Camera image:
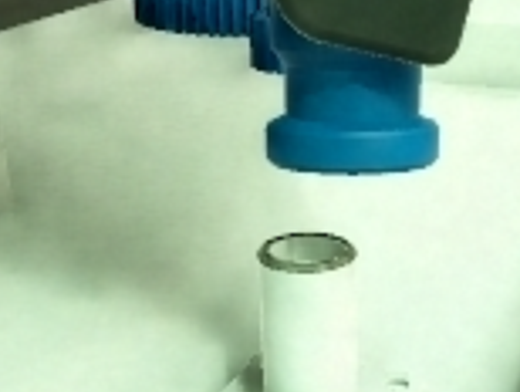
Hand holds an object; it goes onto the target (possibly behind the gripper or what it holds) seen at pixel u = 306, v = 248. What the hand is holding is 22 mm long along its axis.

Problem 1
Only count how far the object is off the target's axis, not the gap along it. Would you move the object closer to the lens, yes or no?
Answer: Yes
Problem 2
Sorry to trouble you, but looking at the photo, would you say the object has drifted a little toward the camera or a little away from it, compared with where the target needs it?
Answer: away
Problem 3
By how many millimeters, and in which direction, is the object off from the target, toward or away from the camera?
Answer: 2.2 mm away from the camera
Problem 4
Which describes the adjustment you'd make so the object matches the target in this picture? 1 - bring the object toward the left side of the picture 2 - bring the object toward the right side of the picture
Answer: 1
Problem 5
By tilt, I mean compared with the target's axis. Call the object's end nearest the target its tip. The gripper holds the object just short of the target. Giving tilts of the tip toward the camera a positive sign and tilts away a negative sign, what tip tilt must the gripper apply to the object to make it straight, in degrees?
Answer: -8°
